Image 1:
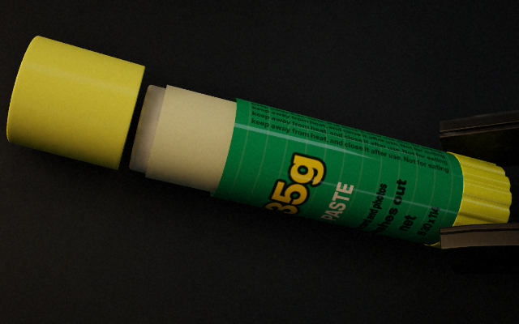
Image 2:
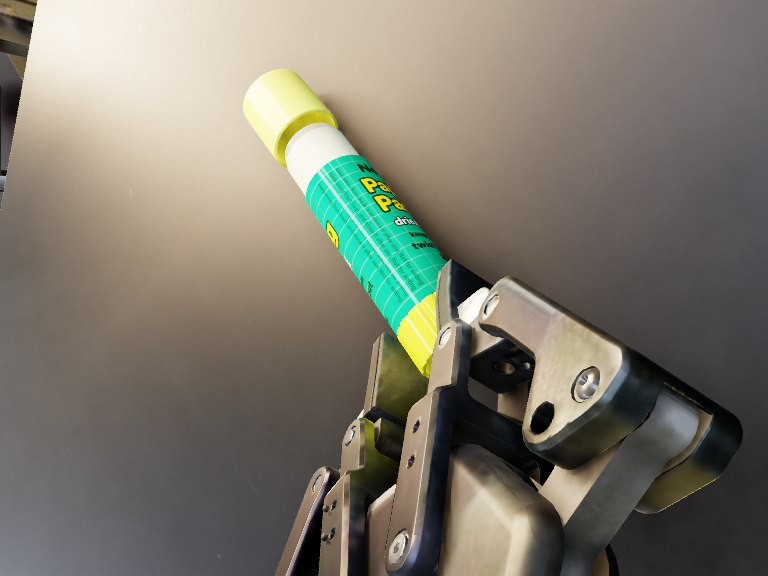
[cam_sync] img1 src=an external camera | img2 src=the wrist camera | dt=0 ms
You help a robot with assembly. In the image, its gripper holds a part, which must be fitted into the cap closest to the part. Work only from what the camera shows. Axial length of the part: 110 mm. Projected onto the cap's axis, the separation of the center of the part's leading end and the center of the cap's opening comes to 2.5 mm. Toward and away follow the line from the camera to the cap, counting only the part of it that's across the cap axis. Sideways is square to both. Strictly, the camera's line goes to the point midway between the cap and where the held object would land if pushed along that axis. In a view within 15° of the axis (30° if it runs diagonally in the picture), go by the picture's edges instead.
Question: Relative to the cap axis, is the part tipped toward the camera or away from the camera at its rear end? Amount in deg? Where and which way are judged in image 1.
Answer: 3 deg toward
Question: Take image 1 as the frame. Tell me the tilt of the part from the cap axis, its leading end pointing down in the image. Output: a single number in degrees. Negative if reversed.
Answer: 2
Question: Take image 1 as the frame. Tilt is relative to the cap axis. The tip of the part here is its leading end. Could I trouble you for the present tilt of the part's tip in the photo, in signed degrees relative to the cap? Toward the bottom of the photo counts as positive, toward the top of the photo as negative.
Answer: +2°
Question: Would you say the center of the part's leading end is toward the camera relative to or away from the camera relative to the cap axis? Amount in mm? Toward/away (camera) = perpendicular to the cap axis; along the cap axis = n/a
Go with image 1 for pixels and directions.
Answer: 0.7 mm away
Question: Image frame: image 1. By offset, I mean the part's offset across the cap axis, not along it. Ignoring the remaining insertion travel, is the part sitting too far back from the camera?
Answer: Yes.
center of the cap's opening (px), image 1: (131, 118)
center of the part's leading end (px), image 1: (138, 126)
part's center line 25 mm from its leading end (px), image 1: (224, 147)
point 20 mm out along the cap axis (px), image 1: (200, 136)
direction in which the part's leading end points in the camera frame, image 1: [-0.96, -0.23, -0.19]
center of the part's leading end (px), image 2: (311, 147)
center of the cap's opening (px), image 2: (307, 140)
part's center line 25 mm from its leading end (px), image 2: (339, 185)
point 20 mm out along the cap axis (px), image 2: (331, 171)
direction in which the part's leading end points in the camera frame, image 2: [-0.51, -0.72, 0.47]
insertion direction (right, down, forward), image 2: [-0.54, -0.72, 0.43]
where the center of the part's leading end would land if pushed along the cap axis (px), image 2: (308, 143)
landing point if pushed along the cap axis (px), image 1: (129, 124)
